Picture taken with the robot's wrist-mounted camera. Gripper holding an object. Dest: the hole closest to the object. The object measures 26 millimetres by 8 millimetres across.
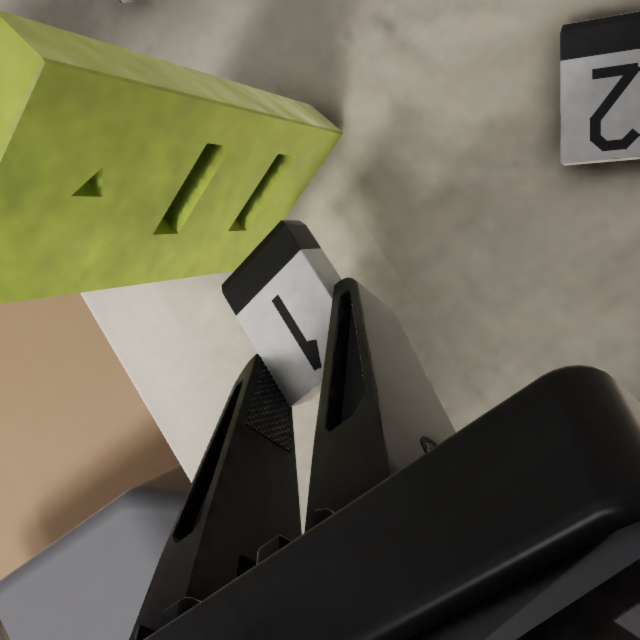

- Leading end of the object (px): (259, 253)
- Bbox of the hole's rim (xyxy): [152, 143, 231, 234]

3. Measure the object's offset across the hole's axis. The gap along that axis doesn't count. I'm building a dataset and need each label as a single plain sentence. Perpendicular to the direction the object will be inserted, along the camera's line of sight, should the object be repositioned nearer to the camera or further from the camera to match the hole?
It should be repositioned further from the camera.

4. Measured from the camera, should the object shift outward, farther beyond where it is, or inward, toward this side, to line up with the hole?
Outward
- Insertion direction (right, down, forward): [-0.70, -0.68, 0.24]
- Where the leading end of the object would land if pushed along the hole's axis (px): (188, 185)

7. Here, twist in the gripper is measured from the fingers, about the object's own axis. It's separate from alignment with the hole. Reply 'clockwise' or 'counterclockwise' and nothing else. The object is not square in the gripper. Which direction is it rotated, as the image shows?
counterclockwise
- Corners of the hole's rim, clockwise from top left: (207, 143), (231, 146), (177, 233), (152, 234)
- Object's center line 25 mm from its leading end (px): (312, 339)

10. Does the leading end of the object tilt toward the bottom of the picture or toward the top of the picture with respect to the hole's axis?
Up

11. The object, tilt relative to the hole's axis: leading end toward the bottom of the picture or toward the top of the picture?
Up

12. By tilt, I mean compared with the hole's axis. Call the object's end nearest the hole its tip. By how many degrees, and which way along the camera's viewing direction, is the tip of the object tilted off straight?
2° away from the camera

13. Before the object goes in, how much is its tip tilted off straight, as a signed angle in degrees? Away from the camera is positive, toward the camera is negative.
+2°
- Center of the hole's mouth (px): (191, 191)
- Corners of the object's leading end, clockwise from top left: (280, 218), (301, 218), (239, 284), (218, 286)
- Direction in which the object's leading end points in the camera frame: [-0.52, -0.82, 0.26]

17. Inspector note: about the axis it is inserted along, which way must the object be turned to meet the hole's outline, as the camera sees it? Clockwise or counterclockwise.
clockwise

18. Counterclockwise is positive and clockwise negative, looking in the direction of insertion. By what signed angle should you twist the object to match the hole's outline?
-6°
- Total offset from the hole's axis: 3.0 mm
